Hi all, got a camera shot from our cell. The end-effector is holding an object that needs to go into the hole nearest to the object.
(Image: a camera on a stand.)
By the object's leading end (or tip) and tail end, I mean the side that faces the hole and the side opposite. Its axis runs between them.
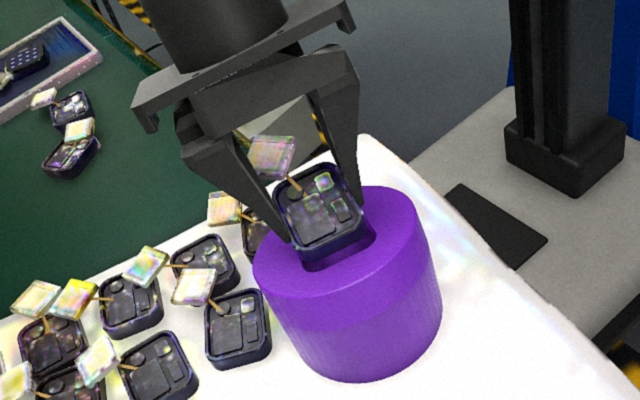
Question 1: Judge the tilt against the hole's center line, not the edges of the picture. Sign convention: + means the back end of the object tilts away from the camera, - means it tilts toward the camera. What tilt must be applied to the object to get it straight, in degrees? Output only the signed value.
+26
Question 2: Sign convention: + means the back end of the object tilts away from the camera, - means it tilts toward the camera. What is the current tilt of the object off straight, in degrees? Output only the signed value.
-26
